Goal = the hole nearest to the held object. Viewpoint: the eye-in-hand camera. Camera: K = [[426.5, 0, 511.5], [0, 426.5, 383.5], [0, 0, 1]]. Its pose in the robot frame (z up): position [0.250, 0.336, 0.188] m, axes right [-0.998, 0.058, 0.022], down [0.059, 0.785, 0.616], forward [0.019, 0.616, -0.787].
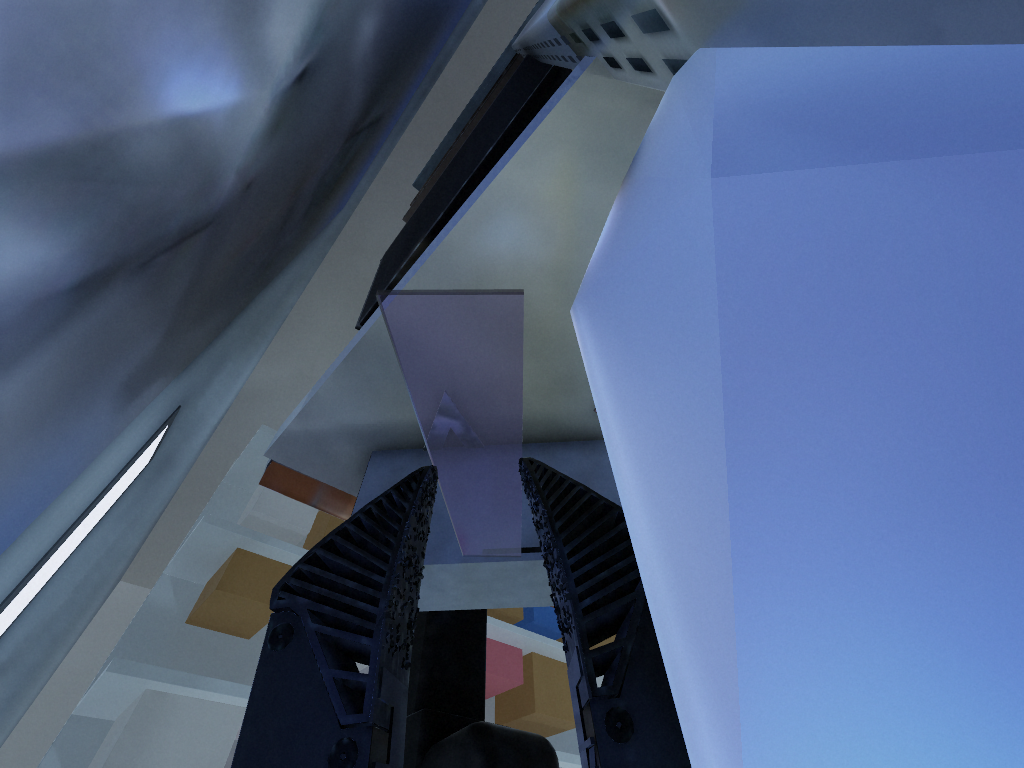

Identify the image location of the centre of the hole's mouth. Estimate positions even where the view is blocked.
(516, 550)

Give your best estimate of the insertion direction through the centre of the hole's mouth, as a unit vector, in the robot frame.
[0.00, 1.00, 0.00]

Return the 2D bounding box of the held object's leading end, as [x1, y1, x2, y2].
[463, 553, 521, 557]

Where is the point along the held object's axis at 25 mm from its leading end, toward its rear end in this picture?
(489, 537)

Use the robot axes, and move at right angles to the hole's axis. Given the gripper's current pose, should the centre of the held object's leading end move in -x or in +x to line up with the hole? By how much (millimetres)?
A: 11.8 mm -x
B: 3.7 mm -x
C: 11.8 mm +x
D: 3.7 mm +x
A

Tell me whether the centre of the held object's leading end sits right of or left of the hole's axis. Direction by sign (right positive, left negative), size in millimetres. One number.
-12.1

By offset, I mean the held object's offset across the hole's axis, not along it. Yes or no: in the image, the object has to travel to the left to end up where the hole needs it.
No

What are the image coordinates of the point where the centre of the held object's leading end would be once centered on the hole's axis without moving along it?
(516, 547)

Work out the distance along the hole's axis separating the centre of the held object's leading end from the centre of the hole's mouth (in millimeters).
3.1

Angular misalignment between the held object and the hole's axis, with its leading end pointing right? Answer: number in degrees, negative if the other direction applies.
-1

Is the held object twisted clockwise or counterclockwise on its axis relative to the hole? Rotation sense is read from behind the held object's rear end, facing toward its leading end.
Clockwise

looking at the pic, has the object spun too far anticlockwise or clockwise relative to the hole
clockwise

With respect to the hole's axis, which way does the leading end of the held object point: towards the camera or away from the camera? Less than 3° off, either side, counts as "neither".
Away

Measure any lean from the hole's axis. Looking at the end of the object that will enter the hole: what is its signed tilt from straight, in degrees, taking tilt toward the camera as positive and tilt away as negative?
-13°

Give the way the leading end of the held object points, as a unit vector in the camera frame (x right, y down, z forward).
[0.01, 0.63, 0.78]

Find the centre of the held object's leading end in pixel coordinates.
(492, 555)

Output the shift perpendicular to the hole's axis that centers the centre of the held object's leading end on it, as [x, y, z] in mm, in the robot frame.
[-11.8, 0.0, -3.7]

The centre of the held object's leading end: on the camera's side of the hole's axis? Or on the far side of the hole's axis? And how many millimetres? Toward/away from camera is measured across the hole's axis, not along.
2.5 mm to the camera's side

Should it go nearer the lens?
No

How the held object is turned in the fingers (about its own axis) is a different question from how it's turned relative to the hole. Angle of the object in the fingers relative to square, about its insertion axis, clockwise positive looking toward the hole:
+6°
